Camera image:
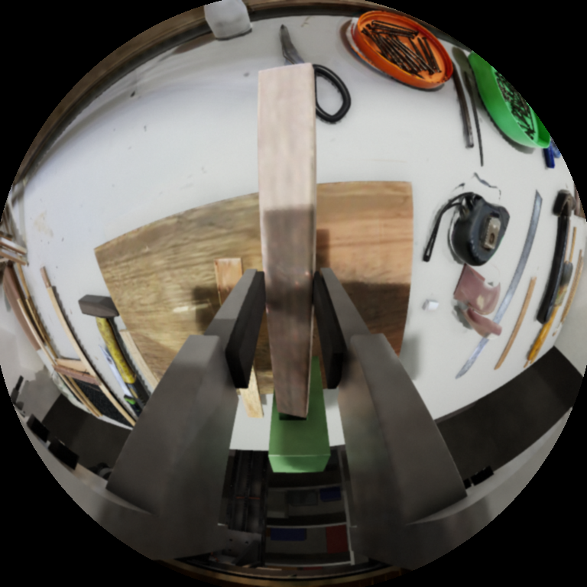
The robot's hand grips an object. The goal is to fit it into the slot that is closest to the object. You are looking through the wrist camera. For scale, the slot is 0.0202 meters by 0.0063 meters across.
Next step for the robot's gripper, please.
Twist the object 15° counterclockwise, as seen from its back end. Shift the object 1.7 mm farther from the camera. Then push it straight in.
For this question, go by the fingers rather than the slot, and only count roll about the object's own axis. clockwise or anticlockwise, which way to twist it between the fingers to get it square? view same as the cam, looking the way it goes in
anticlockwise
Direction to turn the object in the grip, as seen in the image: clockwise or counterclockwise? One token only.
counterclockwise
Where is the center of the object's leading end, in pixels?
(292, 411)
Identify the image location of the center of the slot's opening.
(293, 416)
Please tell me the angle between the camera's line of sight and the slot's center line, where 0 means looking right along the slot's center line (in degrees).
30°
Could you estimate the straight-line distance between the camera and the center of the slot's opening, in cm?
15.3 cm
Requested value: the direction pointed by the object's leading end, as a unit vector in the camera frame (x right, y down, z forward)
[0.01, 0.90, 0.45]
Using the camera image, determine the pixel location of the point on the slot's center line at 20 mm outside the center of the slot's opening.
(293, 401)
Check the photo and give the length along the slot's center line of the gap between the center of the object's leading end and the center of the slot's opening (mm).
9.3 mm
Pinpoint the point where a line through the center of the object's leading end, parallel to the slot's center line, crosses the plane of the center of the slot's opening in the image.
(292, 418)
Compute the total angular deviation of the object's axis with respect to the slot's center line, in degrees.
1°
